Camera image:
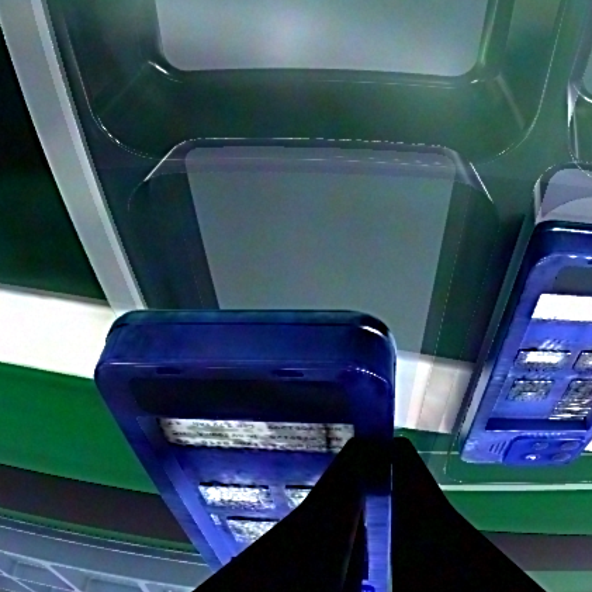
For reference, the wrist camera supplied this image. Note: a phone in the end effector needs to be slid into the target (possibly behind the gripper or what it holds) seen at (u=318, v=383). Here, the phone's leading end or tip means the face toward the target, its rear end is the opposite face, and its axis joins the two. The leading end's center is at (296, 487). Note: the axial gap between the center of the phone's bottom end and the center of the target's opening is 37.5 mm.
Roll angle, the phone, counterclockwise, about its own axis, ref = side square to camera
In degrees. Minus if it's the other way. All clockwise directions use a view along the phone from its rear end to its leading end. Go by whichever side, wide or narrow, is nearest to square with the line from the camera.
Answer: 10.2

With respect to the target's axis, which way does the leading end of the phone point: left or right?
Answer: right

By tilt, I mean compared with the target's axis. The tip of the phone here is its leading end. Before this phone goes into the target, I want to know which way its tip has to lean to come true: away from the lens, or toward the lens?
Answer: Toward the lens

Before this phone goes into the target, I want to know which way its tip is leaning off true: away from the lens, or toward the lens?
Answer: Away from the lens

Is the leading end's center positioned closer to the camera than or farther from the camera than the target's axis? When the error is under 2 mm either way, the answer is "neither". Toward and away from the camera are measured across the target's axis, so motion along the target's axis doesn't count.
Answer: closer

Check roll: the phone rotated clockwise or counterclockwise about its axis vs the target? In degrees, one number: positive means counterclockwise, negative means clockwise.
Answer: 3.1

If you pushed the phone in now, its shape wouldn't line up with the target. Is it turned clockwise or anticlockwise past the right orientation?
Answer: It's turned anticlockwise past it.
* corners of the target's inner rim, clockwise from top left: (112, 177), (513, 187), (423, 482), (231, 474)
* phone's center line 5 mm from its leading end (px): (294, 504)
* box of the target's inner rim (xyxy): [112, 177, 513, 482]
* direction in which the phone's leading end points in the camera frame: [0.00, -0.75, 0.66]
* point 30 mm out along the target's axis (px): (311, 474)
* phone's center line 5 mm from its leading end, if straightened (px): (294, 505)
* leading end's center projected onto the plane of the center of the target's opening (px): (306, 367)
